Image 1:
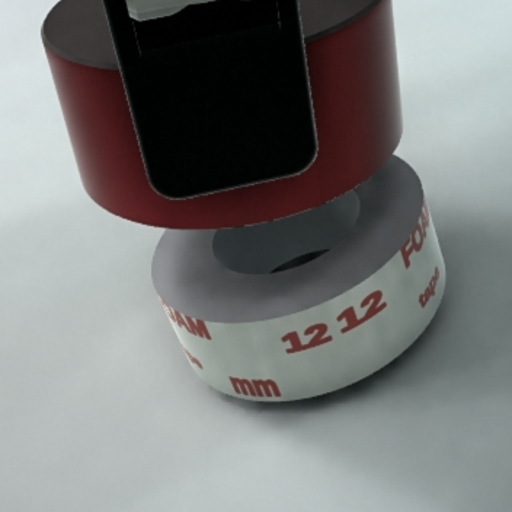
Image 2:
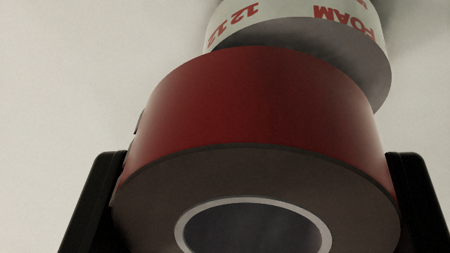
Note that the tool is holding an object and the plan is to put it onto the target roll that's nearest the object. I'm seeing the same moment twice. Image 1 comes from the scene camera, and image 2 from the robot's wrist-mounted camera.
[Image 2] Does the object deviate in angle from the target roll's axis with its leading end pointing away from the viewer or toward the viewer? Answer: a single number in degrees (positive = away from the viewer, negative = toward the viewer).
9

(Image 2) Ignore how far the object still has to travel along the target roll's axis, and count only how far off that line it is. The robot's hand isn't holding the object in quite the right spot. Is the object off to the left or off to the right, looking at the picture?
It's off to the left.

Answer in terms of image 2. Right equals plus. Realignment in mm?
9 mm

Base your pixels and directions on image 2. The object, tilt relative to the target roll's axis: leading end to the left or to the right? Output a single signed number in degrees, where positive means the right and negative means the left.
-1

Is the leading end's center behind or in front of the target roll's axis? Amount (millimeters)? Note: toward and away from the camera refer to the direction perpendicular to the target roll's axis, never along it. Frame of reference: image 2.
2 mm behind
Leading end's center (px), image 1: [243, 136]
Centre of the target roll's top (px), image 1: [285, 223]
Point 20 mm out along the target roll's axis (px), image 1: [246, 118]
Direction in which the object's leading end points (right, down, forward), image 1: [0.11, 0.89, 0.44]
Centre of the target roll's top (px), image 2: [291, 92]
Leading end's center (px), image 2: [254, 141]
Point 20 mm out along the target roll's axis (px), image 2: [292, 163]
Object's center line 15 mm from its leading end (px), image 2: [252, 194]
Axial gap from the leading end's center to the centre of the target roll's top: 13 mm
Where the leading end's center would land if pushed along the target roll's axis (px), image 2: [256, 98]
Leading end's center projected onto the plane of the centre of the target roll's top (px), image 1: [267, 200]
